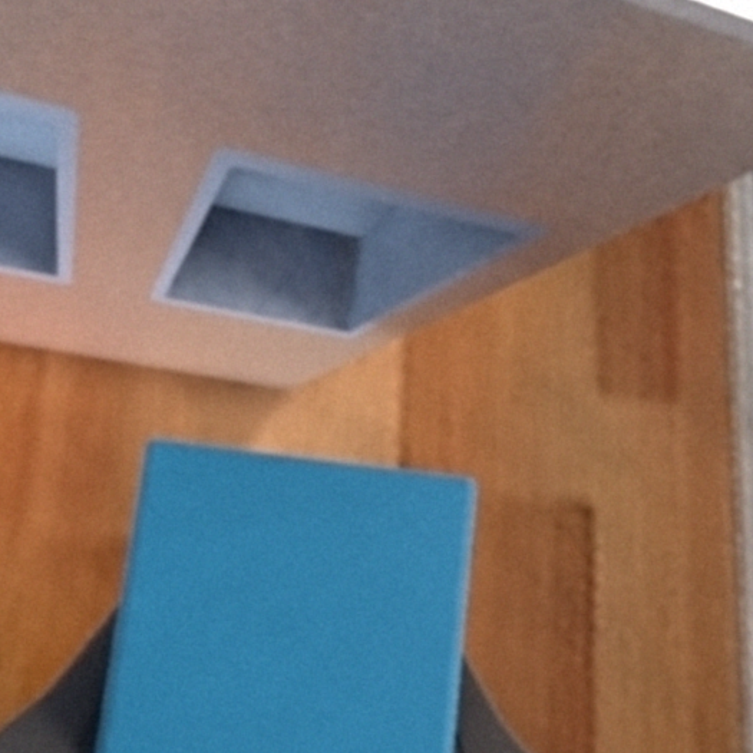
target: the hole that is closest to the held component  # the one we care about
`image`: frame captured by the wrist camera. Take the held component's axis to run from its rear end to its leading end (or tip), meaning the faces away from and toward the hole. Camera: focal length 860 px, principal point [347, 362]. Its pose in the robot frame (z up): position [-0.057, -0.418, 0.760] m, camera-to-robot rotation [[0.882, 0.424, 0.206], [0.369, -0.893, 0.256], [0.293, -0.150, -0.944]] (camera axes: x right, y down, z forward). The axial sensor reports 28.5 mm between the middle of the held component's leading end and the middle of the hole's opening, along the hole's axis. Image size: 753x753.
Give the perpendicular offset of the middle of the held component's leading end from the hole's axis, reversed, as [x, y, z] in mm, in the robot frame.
[-0.8, -0.2, -10.8]
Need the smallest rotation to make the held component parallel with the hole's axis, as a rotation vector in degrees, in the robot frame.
[-1, 0, 0]
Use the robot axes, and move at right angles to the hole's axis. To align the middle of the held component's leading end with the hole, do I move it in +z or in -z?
-z
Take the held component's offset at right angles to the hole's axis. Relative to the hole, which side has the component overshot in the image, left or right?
Right
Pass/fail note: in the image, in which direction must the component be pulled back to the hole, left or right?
Left
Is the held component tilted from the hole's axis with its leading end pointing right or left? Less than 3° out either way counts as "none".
none
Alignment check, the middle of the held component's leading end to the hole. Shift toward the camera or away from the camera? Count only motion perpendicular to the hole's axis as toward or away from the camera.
away
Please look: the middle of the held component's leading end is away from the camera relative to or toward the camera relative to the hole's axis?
toward
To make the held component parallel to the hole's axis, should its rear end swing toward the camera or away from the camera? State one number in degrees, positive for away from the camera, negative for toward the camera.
-1
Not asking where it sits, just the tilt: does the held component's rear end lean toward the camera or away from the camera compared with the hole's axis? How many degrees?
1° away
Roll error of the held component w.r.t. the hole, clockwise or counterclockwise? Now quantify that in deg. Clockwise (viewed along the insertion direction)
14° counterclockwise
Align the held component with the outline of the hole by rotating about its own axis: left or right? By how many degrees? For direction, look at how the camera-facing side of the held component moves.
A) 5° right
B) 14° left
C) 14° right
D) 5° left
C
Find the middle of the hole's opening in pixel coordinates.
[306, 272]
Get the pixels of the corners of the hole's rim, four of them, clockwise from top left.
[230, 164], [521, 234], [349, 332], [163, 297]
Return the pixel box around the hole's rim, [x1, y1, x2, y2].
[163, 164, 521, 332]
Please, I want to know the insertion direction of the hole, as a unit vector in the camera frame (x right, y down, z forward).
[0.12, -0.97, 0.19]
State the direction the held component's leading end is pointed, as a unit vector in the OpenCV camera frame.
[0.12, -0.98, 0.18]
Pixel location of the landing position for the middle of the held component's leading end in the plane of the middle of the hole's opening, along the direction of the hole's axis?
[333, 252]
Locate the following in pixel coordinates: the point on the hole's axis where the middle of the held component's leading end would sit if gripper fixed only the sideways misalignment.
[279, 474]
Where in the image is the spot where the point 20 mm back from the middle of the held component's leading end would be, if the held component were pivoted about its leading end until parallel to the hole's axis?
[283, 641]
